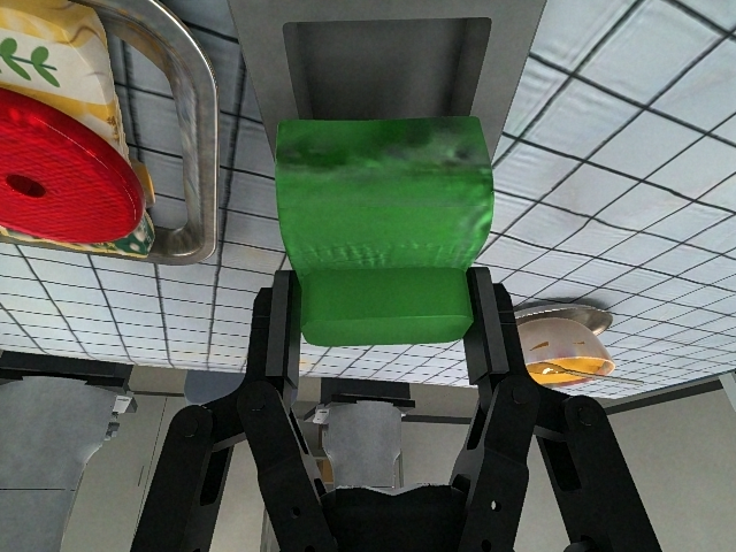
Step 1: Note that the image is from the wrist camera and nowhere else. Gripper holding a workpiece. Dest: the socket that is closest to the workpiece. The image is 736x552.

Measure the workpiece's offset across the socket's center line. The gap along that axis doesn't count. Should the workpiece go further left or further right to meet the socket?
right
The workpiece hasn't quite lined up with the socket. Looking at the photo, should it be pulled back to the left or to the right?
It should be pulled back to the right.
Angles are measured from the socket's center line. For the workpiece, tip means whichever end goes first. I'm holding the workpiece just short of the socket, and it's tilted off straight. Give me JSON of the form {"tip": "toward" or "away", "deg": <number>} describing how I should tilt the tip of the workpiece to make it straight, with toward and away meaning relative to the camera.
{"tip": "away", "deg": 2}
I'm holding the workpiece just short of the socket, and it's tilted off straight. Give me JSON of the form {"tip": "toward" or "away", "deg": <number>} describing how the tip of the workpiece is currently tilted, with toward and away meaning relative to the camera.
{"tip": "toward", "deg": 2}
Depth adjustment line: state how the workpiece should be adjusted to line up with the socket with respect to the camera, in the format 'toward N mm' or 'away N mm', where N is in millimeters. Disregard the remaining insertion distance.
toward 13 mm
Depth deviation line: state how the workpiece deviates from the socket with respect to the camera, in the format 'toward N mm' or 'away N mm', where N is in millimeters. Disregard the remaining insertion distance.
away 13 mm
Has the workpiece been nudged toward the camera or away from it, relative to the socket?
Away from it
